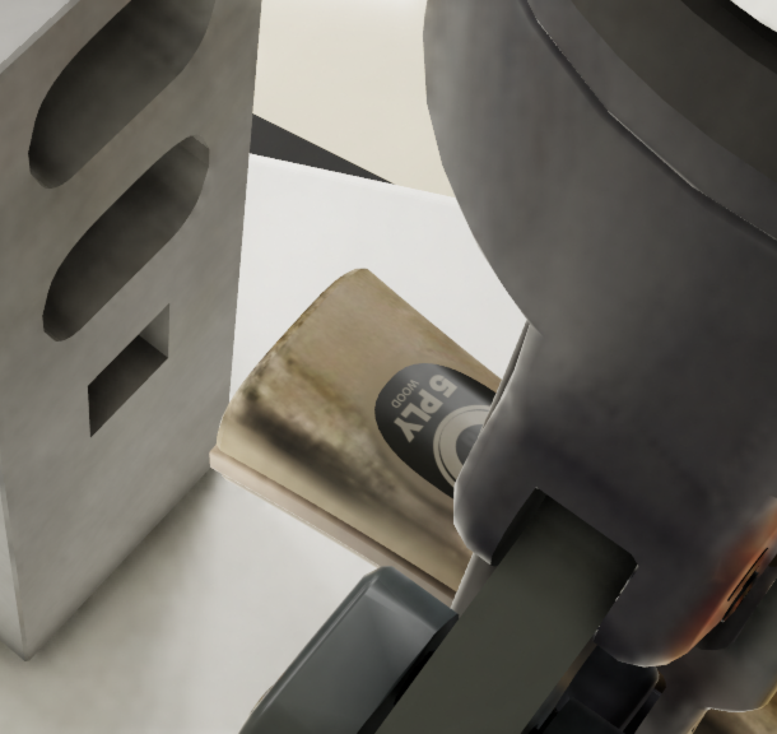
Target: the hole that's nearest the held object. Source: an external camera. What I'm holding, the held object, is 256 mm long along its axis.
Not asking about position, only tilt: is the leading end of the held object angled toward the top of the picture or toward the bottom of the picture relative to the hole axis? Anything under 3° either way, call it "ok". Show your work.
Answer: Leading end at (286, 366)
50 mm back along its center line: (595, 590)
If it were straight, that would be at (591, 599)
The difference has a component of 9.0 px toward the top of the picture
At about 7.96 px/mm, that's 9.0 / 7.96 = 1.1 mm
Its back end leans asin(1.1 / 50) = 1° that way, so its leading end points toward the bottom of the picture
So: ok
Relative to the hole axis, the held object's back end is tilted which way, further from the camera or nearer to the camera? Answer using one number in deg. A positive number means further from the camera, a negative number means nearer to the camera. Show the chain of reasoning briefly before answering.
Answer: If it were straight, the held object would be seen about 76° from end-on
It's seen about 73° from end-on
Its back end leans 76 - 73 = 3° nearer to the camera, so its leading end points further from the camera
So: -3
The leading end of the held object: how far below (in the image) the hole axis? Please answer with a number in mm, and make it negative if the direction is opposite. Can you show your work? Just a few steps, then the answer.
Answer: Leading end at (286, 366), hole at (127, 239)
Gap along the axis ≈ 28.7 mm
Pushed straight in, it lands at (124, 242)
Its miss has a component of 4.6 px toward the bottom of the picture
Scale that way ≈ 7.34 px/mm
Offset = 4.6 / 7.34 = 0.6 mm
So: 0.6
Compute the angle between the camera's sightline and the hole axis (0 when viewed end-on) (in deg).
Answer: 71
